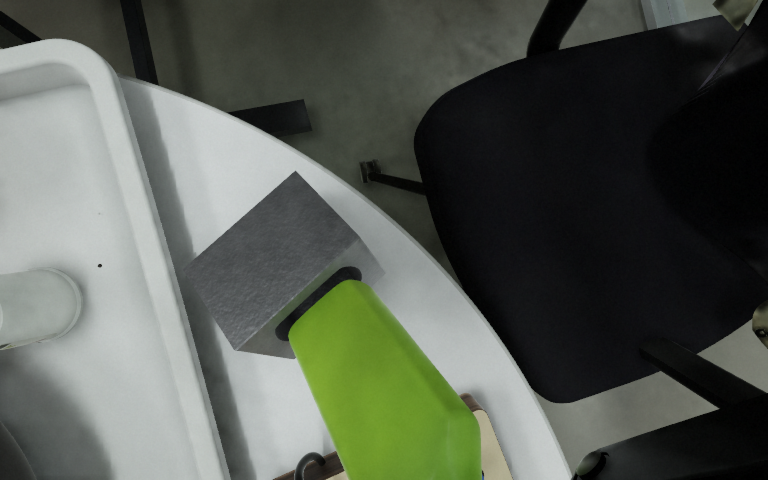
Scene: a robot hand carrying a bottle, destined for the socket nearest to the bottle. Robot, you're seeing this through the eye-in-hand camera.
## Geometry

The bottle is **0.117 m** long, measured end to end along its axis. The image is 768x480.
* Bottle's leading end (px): [334, 318]
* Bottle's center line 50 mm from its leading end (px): [383, 399]
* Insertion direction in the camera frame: [-0.65, -0.65, 0.40]
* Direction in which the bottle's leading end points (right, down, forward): [-0.46, -0.44, 0.77]
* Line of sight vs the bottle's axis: 44°
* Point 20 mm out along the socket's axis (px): [347, 336]
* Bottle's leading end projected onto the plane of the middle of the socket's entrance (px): [322, 304]

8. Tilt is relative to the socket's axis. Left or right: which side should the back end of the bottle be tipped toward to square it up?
Right

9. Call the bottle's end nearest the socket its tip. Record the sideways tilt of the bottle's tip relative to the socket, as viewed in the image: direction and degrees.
Right, 5°

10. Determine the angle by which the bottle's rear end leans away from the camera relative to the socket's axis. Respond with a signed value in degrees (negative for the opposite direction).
-26

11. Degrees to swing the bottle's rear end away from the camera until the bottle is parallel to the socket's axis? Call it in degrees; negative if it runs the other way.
+26
